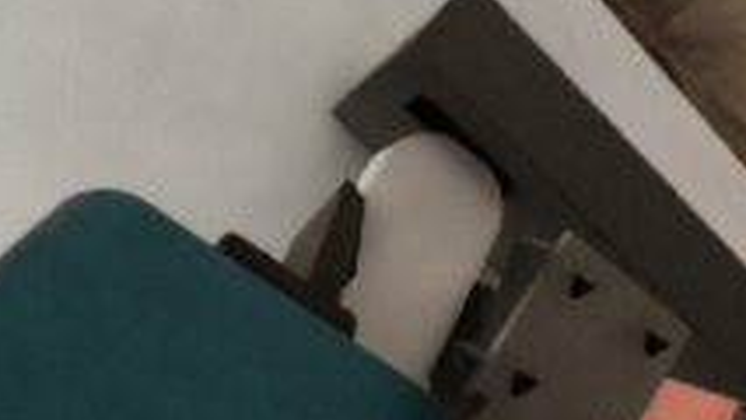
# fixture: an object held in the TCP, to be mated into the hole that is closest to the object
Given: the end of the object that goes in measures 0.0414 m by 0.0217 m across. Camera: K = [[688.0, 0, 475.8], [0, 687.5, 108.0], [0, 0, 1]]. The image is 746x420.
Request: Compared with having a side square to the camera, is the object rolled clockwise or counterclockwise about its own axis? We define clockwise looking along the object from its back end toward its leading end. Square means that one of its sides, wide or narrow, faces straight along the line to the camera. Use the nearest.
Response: Clockwise
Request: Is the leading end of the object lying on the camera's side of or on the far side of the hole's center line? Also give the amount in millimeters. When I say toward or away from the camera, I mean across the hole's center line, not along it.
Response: Can't tell exactly from this view: somewhere between 7.0 mm to the camera's side and 8.0 mm to the far side. I'd look again from closer, or from another side.
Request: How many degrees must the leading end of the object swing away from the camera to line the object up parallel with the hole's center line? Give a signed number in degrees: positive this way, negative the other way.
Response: -10.7
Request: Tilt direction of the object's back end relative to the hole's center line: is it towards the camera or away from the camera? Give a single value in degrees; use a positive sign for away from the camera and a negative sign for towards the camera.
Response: -10.7
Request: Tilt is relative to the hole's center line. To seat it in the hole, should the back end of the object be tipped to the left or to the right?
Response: left
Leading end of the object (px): (457, 156)
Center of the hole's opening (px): (463, 150)
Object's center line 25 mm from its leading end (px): (420, 222)
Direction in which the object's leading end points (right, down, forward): [0.42, -0.74, 0.53]
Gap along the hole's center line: 2.8 mm
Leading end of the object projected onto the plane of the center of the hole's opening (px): (462, 150)
